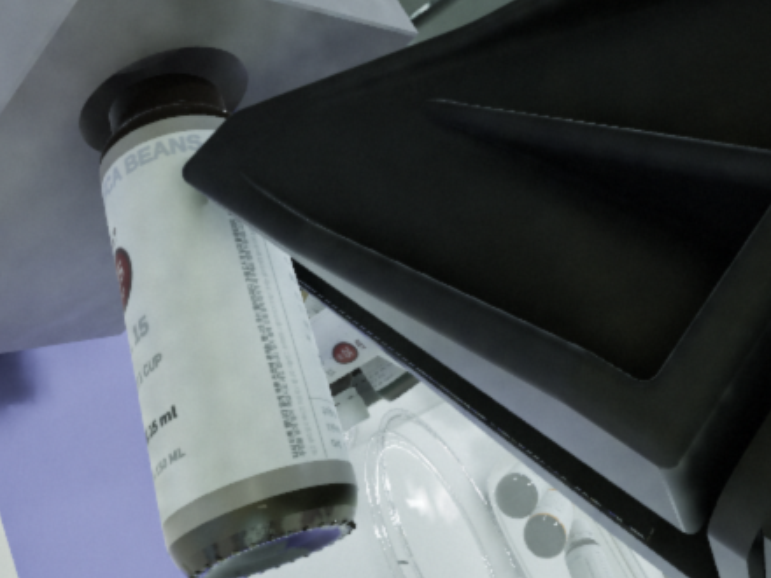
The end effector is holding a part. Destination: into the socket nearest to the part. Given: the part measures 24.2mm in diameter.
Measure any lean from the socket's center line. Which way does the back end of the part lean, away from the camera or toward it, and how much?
Toward the camera, 6 degrees.

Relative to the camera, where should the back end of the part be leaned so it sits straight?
Away from the camera

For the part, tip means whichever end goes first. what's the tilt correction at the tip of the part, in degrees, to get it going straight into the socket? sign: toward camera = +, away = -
+6°

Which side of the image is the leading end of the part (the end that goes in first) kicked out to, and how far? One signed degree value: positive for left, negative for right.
-8°

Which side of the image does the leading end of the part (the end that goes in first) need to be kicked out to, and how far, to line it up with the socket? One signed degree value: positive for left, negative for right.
8°

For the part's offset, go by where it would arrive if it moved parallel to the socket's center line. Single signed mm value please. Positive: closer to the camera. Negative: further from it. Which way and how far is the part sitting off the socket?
2

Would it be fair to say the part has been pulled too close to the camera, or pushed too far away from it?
pulled
